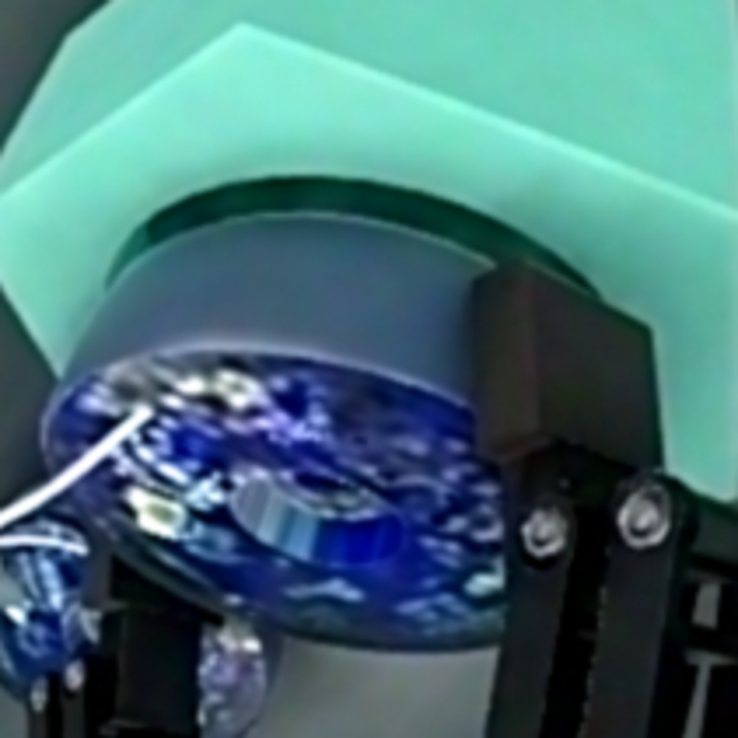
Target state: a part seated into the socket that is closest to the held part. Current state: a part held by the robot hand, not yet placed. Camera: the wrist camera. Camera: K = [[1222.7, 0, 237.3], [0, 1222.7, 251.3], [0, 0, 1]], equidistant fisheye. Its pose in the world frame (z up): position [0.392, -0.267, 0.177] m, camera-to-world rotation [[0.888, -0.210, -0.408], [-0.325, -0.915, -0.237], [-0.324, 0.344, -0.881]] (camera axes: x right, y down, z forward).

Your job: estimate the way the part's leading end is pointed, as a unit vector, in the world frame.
[0.13, 0.43, -0.89]
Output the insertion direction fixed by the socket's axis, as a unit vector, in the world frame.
[0.14, 0.44, -0.89]
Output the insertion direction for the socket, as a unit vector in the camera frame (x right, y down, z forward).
[0.26, -0.74, 0.62]
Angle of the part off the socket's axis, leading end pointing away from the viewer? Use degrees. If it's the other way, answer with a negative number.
1
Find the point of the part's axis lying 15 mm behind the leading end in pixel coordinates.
[327, 489]
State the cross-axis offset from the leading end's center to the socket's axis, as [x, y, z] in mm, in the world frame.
[0.6, -0.4, -0.1]
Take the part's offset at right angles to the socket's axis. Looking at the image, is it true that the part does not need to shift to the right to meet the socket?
No
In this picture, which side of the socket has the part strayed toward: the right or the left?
It has strayed toward the left.
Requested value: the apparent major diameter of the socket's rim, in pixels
546 px
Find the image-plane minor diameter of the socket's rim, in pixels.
321 px
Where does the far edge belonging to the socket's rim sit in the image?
[330, 500]
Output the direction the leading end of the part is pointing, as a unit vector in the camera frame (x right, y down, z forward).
[0.27, -0.73, 0.63]
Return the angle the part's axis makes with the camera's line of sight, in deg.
55°
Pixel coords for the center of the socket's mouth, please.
[364, 372]
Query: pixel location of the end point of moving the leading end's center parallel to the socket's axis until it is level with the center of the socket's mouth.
[358, 371]
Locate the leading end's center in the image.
[355, 384]
